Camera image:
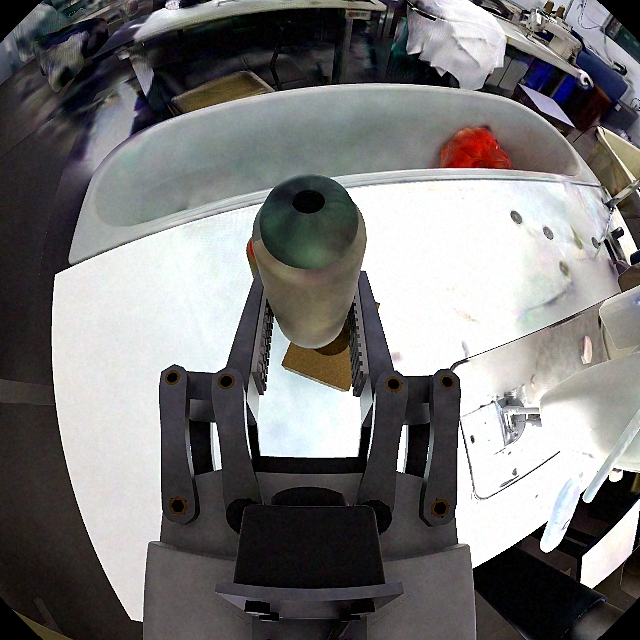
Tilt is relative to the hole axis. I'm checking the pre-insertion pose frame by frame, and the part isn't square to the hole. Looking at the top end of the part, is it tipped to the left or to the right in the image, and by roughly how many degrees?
To the left, about 2°

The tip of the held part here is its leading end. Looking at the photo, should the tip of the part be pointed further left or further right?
It should be pointed further left.

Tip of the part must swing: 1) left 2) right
1

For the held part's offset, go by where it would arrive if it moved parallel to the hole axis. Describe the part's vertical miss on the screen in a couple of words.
Too far down

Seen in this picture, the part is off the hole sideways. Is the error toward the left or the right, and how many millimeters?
Toward the left, 17 mm

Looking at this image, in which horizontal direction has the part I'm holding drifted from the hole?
To the left.
